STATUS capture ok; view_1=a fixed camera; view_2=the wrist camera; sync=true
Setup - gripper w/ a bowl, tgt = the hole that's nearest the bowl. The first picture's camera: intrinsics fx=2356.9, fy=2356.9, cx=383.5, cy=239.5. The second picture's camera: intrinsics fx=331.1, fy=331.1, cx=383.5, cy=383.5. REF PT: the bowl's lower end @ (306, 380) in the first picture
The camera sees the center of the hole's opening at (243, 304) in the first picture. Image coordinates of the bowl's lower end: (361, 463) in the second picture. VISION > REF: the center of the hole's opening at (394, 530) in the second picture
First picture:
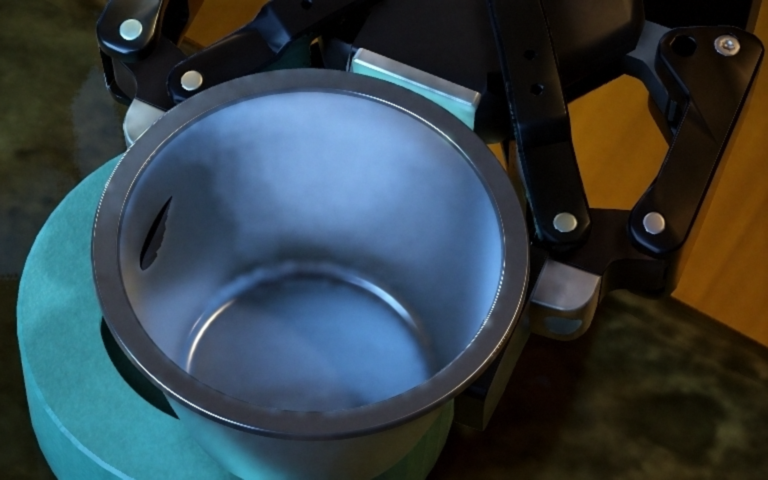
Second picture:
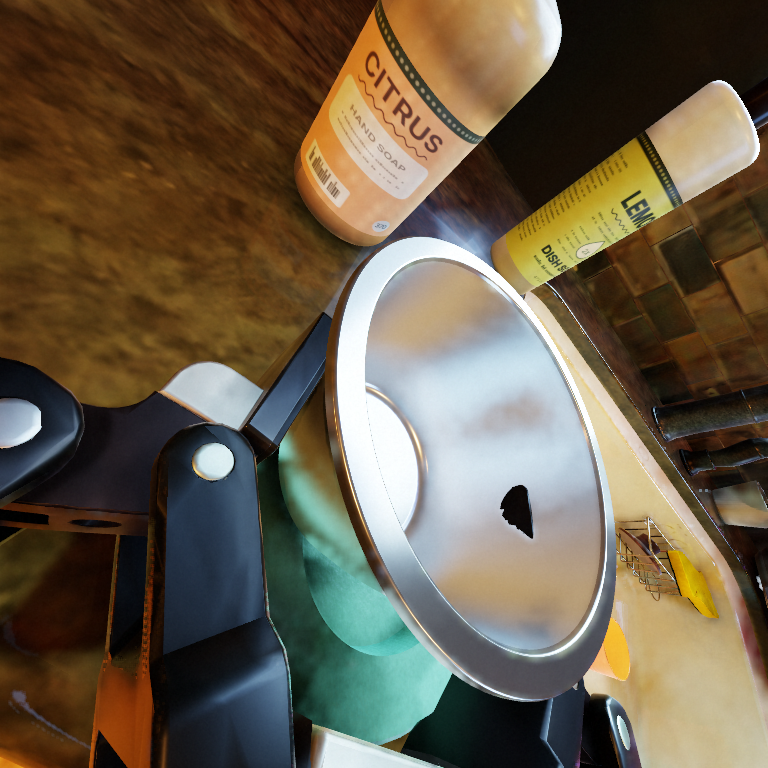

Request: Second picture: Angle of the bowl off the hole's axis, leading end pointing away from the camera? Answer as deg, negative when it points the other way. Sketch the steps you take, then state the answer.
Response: If it were straight, the bowl would be seen about 36° from end-on
It's seen about 37° from end-on
Its tail end leans 37 - 36 = 1° away from the camera, so its leading end points towards the camera
Final answer: -1
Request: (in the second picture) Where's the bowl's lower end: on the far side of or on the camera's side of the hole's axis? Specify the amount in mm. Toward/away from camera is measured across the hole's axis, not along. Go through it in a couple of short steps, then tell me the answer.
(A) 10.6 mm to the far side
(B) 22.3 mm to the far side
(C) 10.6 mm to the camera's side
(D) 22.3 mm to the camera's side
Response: The second picture: leading end at (361, 463), hole at (394, 530)
The first picture: leading end at (306, 380), hole at (243, 304)
Let g be the gap along the axis, d the offset away from the second picture's camera, and s the offset downward in the second picture
s ≈ -22.6 mm
In the second picture it looks -10.4 mm out along the axis: 0.65 g + 0.76 d + 0.11 s = -10.4
In the first picture it looks 14.3 mm across the axis (right is positive): -0.99 d - 0.17 s = 14.3
Solving: g = 0.2 mm, d = -10.6 mm
Final answer: C
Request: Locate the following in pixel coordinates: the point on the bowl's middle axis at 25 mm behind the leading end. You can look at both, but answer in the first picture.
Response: (308, 323)
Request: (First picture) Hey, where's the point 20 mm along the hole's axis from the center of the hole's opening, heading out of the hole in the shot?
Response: (243, 258)
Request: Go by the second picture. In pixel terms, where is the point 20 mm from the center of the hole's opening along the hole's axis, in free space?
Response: (437, 528)
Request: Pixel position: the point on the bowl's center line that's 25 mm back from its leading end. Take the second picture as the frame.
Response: (411, 449)
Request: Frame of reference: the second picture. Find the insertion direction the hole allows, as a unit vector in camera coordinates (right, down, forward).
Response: [-0.62, 0.33, 0.71]
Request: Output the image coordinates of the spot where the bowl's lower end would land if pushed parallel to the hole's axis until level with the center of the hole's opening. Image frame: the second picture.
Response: (360, 464)
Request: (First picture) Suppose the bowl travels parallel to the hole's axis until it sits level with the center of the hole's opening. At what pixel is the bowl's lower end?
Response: (306, 381)
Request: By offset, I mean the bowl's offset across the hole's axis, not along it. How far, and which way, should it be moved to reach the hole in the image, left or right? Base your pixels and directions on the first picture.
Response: 14.9 mm left
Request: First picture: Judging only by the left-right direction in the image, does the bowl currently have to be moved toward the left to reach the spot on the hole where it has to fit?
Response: Yes
